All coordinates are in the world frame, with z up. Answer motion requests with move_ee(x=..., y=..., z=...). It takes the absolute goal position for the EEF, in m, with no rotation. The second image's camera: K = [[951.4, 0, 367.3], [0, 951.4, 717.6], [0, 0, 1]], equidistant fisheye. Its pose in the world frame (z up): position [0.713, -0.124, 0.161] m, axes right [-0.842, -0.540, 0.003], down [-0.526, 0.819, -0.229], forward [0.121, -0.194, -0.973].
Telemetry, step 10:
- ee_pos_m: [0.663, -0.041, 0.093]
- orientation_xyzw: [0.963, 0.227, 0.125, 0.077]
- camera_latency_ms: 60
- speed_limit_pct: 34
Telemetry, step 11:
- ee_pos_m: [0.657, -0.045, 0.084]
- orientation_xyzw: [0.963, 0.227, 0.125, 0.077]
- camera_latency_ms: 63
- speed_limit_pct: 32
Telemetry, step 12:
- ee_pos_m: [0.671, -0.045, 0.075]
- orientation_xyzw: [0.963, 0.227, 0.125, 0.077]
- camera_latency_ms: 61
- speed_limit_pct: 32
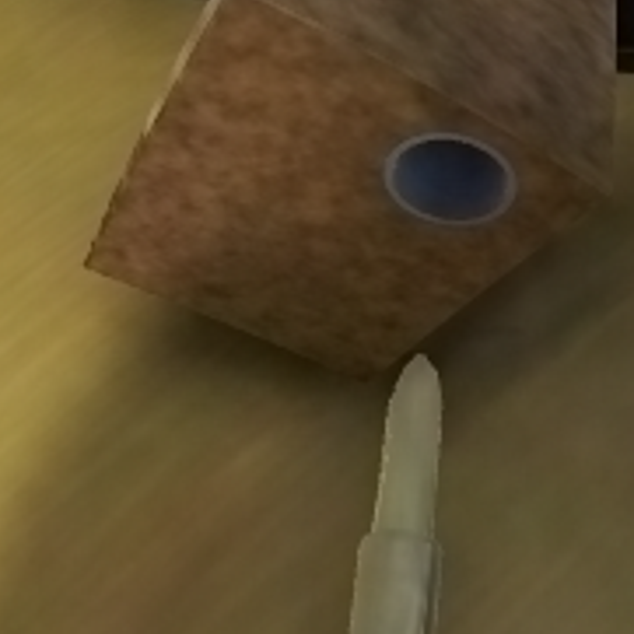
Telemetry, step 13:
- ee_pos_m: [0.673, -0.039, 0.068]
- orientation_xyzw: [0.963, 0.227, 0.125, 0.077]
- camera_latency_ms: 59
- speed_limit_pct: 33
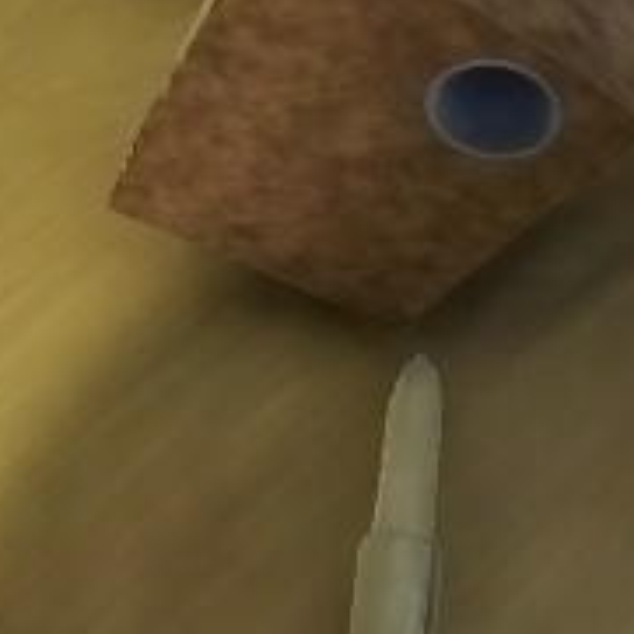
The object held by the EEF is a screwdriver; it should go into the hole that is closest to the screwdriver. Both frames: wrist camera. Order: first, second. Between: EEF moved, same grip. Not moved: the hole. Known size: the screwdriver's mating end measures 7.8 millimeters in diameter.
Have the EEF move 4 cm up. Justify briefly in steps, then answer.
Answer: Now at [0.673, -0.039, 0.068]
Move by [0.000, 0.000, 0.040]
x: 0.673 + 0.000 = 0.673
y: -0.039 + 0.000 = -0.039
z: 0.068 + 0.040 = 0.108
So: move_ee(x=0.673, y=-0.039, z=0.108)
